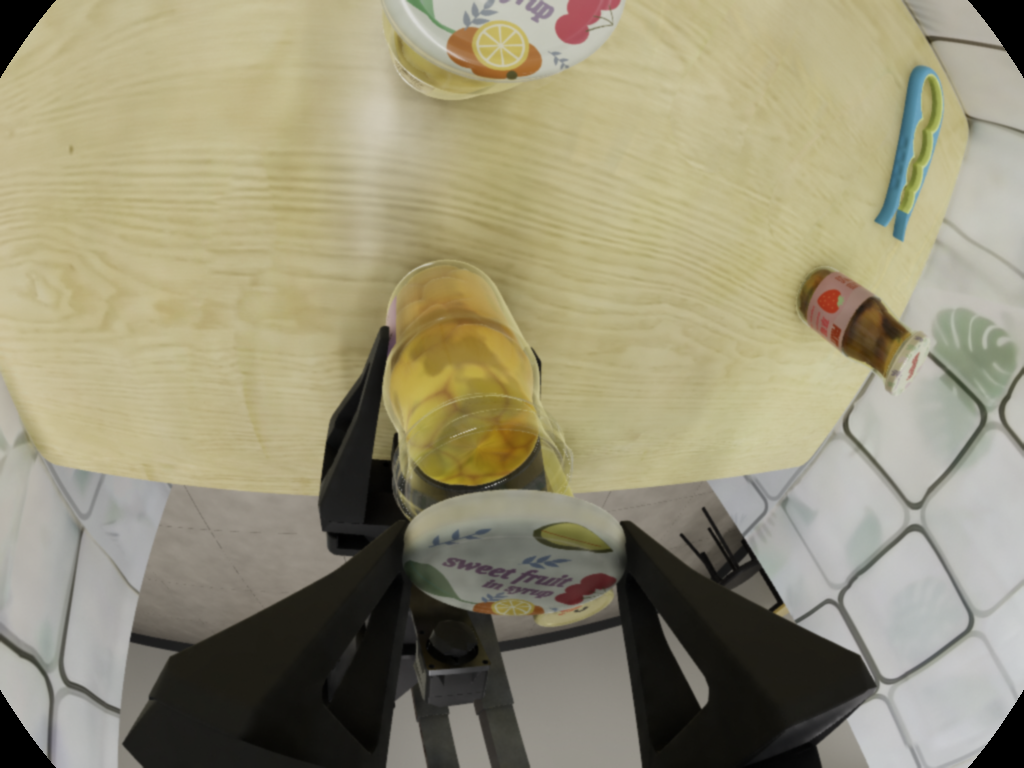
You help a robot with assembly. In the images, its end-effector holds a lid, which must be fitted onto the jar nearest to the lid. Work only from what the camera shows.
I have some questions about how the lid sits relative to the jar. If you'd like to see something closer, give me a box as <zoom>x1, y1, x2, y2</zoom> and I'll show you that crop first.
<zoom>300, 270, 730, 700</zoom>
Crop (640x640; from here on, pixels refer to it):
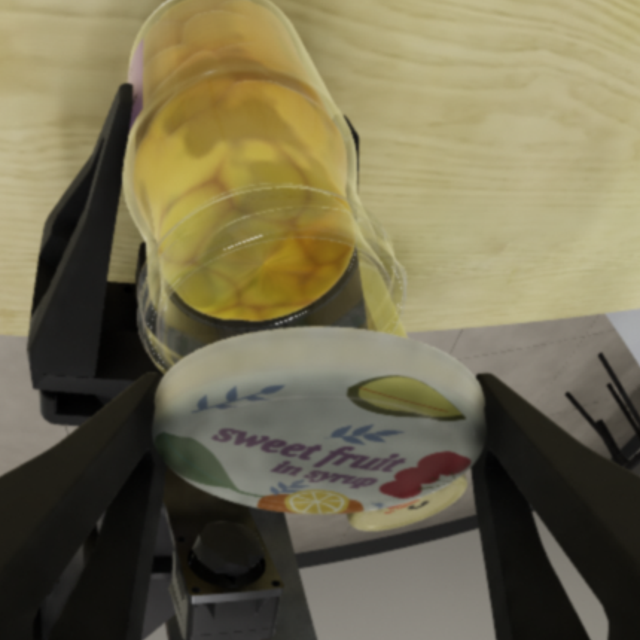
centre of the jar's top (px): (279, 331)
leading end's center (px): (319, 420)
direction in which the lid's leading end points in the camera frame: [0.01, -0.62, 0.78]
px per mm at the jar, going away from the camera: 3.0
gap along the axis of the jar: 21 mm
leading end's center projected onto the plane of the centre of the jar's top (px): (294, 333)

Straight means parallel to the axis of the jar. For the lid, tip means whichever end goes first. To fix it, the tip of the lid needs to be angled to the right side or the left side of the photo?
It needs to be angled to the left side.

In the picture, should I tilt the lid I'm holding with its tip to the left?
Yes

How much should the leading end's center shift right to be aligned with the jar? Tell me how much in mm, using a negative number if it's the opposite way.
-3

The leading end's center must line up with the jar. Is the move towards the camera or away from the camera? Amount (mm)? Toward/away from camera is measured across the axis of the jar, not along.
2 mm towards

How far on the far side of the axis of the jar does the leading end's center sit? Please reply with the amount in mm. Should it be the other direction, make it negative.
+2
